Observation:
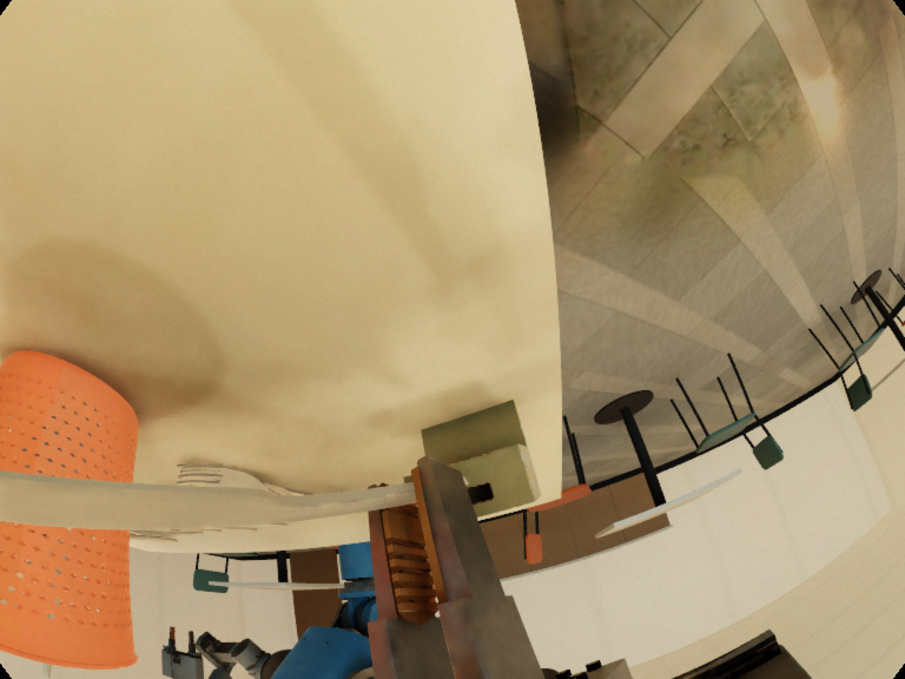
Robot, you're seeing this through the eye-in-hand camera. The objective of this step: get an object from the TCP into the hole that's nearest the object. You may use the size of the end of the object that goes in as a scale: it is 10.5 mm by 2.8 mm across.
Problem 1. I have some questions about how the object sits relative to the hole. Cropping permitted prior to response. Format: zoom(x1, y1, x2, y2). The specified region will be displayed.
zoom(420, 430, 540, 550)
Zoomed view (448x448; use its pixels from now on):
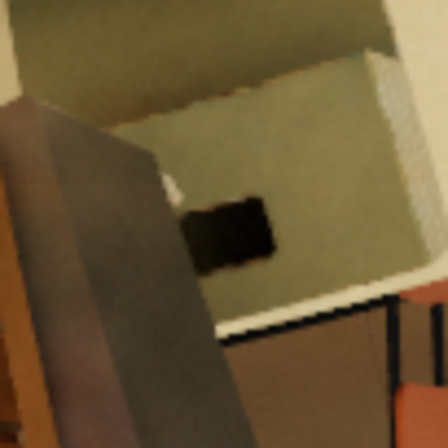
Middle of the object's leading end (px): (165, 197)
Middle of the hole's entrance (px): (200, 243)
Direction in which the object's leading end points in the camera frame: [0.47, 0.24, 0.85]
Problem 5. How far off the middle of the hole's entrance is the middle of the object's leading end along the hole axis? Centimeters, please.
Unclear when looking along the axis: about 0.20 to 1.80 cm. A look from the side would help.
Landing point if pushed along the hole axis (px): (190, 193)
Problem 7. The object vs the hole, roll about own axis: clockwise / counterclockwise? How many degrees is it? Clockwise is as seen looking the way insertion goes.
18° counterclockwise
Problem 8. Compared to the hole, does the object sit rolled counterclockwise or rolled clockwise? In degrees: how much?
18° counterclockwise
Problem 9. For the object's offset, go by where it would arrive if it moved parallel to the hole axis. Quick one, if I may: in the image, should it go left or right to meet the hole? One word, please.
right
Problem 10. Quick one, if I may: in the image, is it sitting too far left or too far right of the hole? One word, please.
left
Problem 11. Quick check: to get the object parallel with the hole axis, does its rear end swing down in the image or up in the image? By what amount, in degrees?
Hard to tell from this view: somewhere between 37° up and 2° down. A closer look or another angle would help.
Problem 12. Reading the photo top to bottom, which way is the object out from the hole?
Toward the top
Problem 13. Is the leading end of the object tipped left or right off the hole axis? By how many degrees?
Unclear from this view: probably between 5° right and 43° right. A closer look or another angle would help.
